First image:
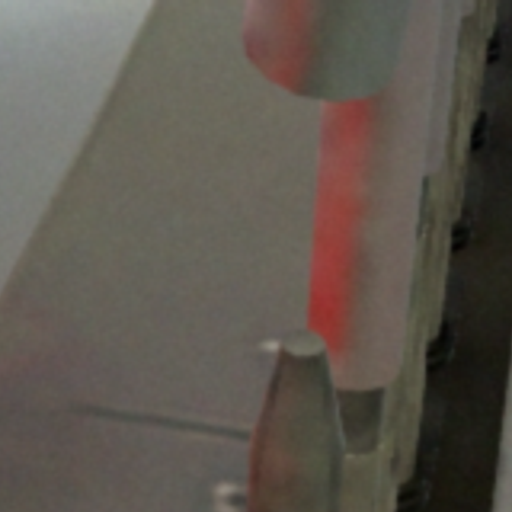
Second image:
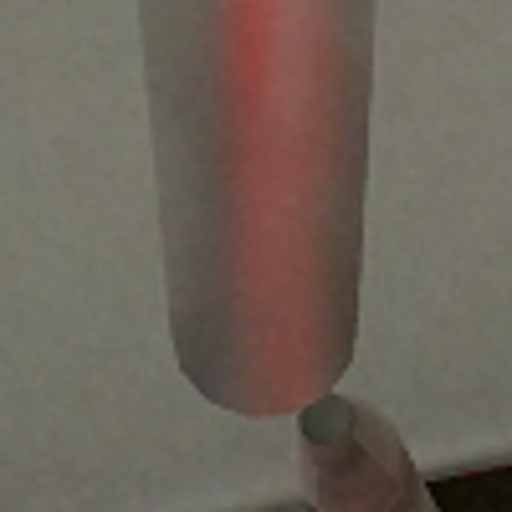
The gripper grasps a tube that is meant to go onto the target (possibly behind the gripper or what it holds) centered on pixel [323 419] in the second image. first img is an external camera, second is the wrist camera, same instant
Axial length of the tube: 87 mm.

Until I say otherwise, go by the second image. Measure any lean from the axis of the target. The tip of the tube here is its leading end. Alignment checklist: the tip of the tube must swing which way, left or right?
right
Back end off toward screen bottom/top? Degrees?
Toward screen top, 8.9°
